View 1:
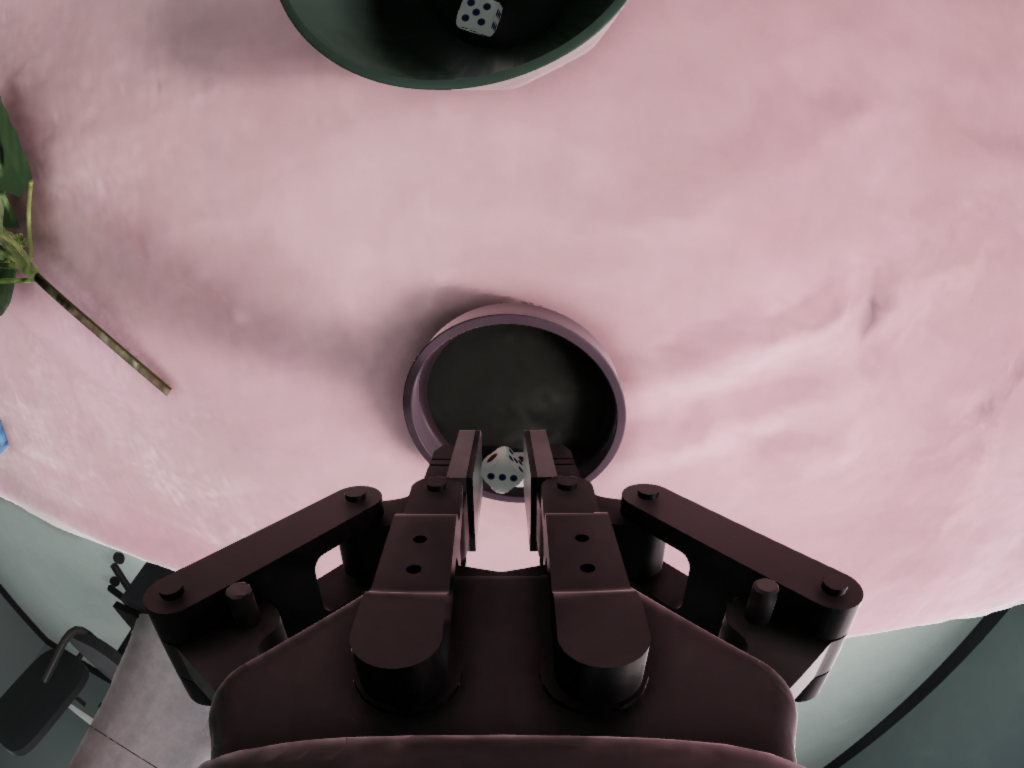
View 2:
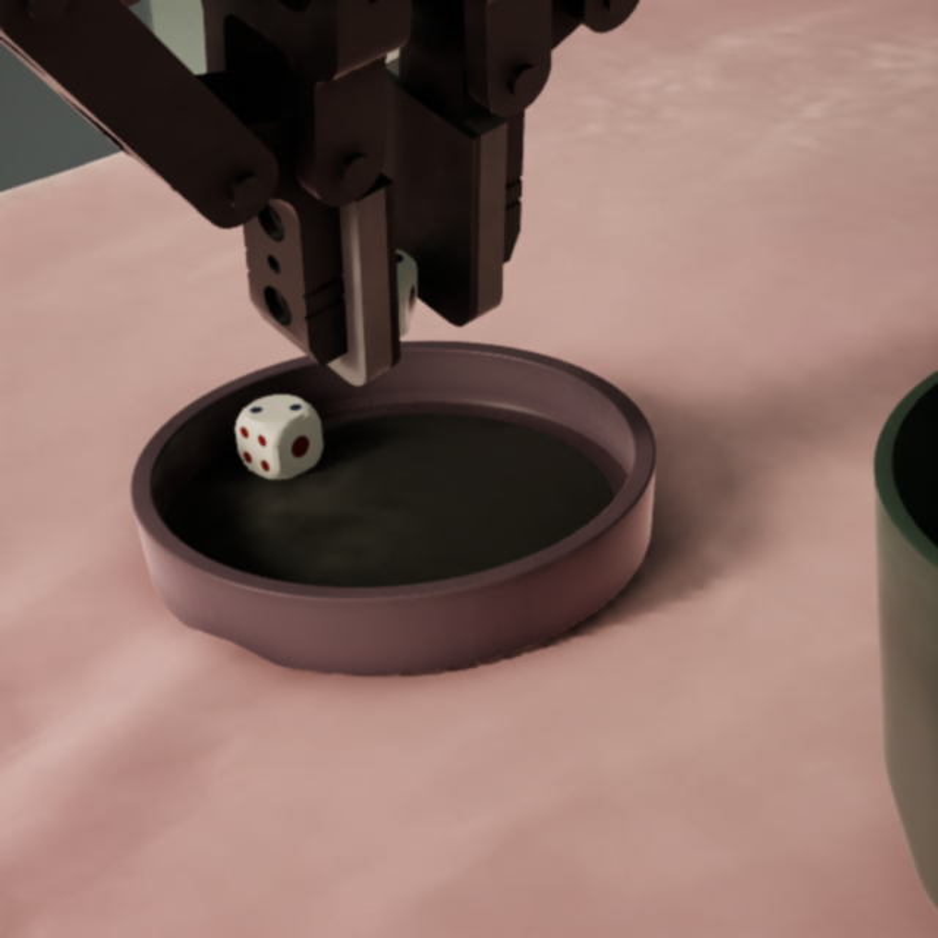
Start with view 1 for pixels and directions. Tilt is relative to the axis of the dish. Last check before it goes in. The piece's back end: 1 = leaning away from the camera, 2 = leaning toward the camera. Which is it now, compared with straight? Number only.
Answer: 2
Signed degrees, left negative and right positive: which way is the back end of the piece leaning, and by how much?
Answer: +4°
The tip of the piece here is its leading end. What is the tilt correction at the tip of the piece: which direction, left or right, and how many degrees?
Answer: Right, 4°
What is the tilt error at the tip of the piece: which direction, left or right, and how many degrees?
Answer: Left, 4°
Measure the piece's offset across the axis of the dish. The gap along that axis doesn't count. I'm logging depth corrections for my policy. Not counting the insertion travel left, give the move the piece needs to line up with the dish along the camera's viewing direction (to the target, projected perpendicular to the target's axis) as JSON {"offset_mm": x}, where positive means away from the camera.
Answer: {"offset_mm": -1}
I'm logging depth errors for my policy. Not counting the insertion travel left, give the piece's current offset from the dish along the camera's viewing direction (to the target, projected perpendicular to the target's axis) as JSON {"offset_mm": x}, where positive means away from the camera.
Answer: {"offset_mm": 1}
